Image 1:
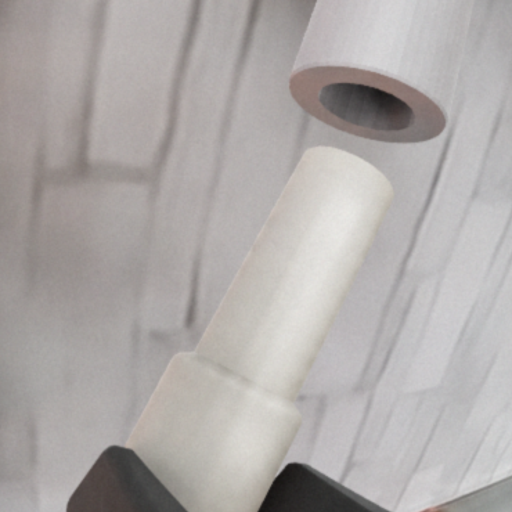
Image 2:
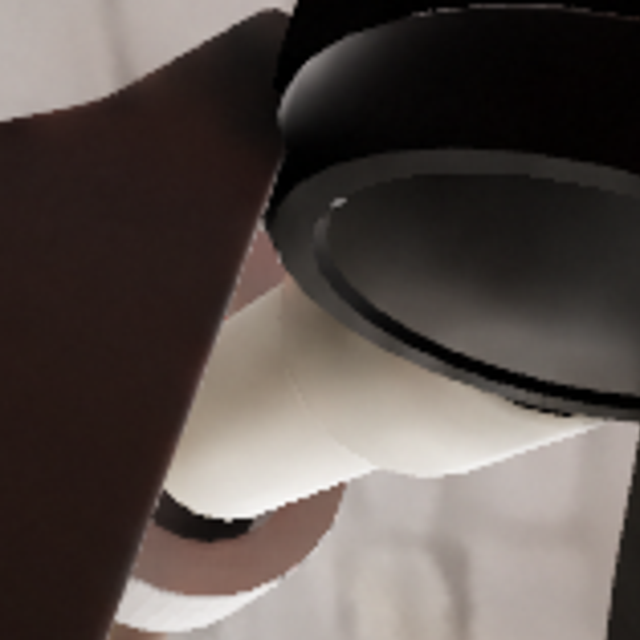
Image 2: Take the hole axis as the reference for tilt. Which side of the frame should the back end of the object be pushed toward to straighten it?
Left
